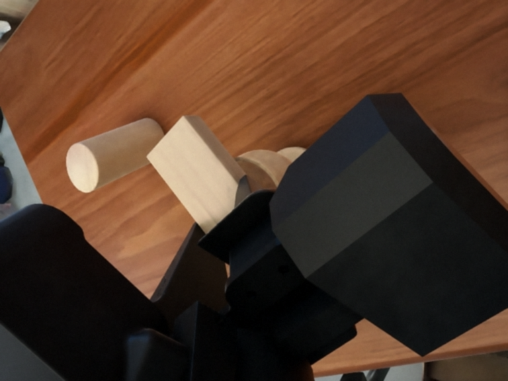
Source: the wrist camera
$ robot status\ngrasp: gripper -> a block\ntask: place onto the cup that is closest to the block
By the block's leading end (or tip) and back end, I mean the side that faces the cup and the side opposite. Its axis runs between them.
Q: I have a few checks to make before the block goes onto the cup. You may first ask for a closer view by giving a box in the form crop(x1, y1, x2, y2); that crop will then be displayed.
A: crop(80, 80, 330, 330)
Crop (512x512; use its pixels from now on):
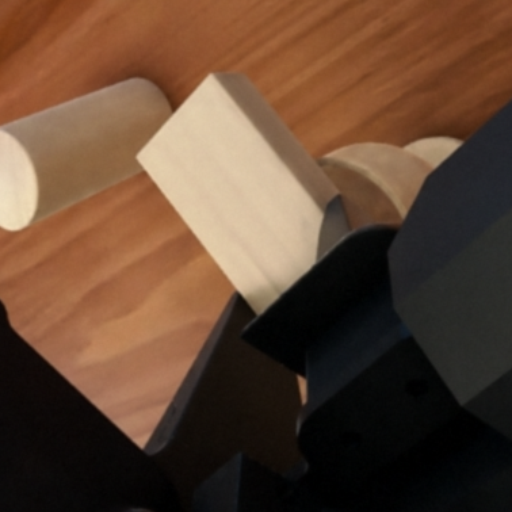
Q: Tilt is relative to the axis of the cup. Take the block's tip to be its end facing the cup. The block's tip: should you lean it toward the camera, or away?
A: toward
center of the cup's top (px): (335,253)
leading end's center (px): (320,256)
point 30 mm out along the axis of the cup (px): (256,286)
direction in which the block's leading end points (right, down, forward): [0.40, -0.15, 0.90]
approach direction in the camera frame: [0.54, -0.21, 0.81]
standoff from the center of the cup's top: 6.3 mm
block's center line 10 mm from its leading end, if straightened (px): (294,267)
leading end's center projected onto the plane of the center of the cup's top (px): (335,250)
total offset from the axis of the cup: 0.7 mm
